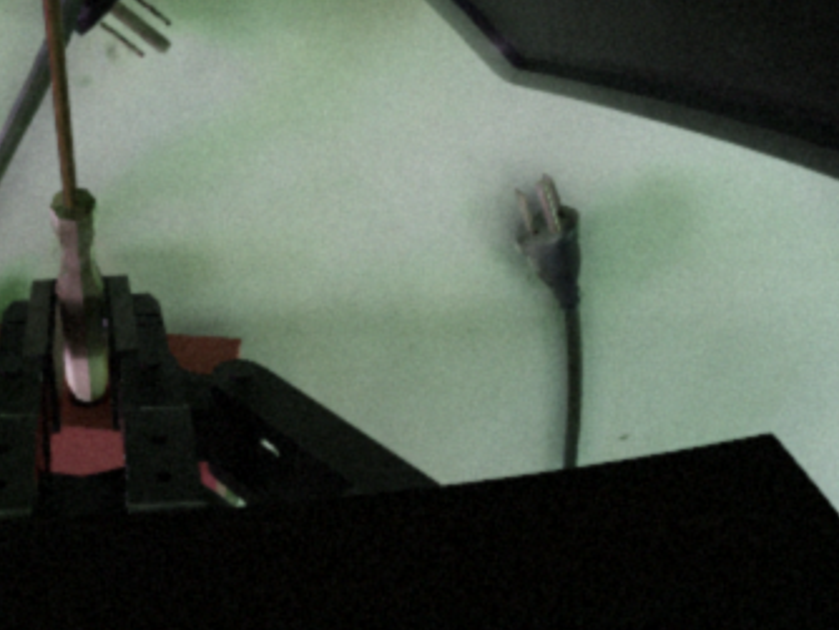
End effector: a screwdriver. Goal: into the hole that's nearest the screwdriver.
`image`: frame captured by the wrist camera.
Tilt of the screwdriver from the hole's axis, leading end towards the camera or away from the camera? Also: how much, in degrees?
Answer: away, 29°
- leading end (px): [88, 386]
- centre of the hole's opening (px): [88, 395]
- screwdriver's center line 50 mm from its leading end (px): [77, 279]
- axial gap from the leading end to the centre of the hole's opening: 3.1 mm
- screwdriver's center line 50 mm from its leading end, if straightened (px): [74, 222]
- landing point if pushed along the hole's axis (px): [89, 395]
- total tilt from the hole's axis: 29°
